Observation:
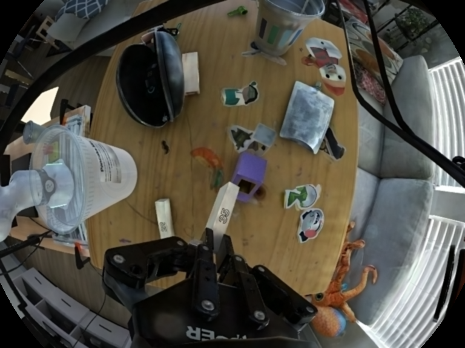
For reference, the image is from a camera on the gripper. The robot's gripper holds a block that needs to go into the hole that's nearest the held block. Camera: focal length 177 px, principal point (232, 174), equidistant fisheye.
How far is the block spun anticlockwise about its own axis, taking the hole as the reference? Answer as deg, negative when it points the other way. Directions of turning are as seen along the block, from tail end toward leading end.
-16
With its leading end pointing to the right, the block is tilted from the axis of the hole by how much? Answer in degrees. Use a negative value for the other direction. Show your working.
Leading end at (229, 187)
50 mm back along its center line: (215, 228)
If it were straight, that would be at (216, 229)
The difference has a component of 0.9 px to the left
At about 1.0 px/mm, that's 0.9 / 1.0 = 0.9 mm
Its tail end leans asin(0.9 / 50) = 1° that way, so its leading end points to the right
Answer: 1
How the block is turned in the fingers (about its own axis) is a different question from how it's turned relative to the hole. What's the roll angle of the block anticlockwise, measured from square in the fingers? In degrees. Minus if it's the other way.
-8
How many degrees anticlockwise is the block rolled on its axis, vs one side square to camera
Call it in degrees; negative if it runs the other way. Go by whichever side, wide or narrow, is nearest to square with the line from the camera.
-20
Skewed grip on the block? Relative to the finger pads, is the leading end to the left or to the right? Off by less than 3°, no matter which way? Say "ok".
ok
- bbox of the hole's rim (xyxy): [235, 179, 256, 194]
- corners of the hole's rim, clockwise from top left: (241, 179), (256, 184), (248, 194), (235, 189)
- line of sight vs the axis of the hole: 60°
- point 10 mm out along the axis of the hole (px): (243, 194)
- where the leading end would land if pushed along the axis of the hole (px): (232, 179)
